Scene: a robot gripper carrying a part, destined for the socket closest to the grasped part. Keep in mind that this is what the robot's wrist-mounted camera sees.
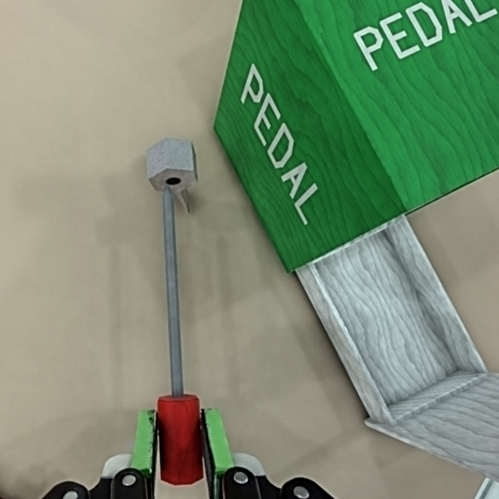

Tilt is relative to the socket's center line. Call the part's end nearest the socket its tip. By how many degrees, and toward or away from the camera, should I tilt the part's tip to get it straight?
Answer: 2 degrees, toward the camera.

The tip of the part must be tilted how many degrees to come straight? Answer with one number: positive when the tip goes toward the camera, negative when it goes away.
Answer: +2°

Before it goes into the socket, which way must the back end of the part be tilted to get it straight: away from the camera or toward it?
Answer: The back end must be tilted 2° away from the camera.

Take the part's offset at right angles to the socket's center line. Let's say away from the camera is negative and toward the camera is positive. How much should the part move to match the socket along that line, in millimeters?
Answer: -2 mm

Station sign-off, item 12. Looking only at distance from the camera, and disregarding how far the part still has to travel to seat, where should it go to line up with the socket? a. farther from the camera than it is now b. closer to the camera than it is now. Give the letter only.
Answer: a

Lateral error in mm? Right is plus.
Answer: -3 mm

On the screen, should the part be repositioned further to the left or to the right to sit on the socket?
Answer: It should be repositioned further to the right.
